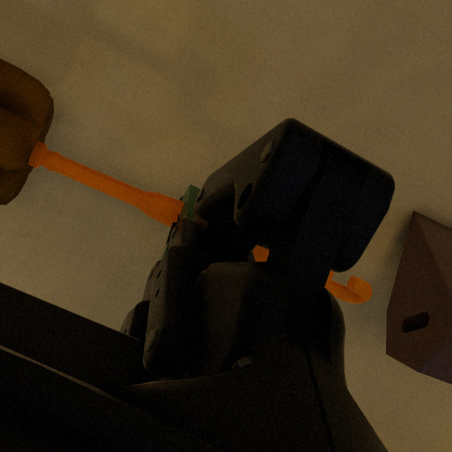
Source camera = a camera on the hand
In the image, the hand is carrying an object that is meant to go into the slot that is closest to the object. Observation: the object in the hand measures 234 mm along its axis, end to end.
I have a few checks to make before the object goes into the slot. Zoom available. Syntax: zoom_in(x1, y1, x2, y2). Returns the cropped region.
zoom_in(300, 260, 450, 410)
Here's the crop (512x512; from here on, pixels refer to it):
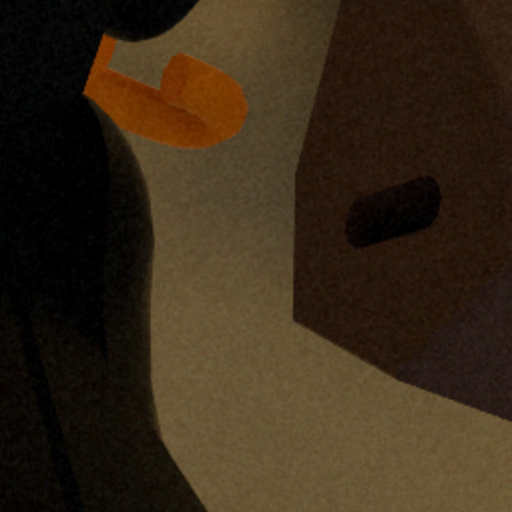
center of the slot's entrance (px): (391, 212)
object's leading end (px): (231, 127)
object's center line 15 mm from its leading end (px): (140, 87)
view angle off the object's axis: 55°
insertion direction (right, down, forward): [0.89, 0.37, 0.26]
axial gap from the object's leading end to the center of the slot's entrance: 27.1 mm
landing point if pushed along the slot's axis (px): (391, 191)
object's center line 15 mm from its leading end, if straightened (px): (138, 89)
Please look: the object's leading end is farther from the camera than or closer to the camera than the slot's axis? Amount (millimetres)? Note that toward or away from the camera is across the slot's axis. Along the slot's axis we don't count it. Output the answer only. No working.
farther, 1.5 mm
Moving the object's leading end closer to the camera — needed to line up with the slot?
yes
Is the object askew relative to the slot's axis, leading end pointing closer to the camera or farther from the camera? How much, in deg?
farther, 1°
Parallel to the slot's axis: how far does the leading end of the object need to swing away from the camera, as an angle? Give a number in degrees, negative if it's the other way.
-1
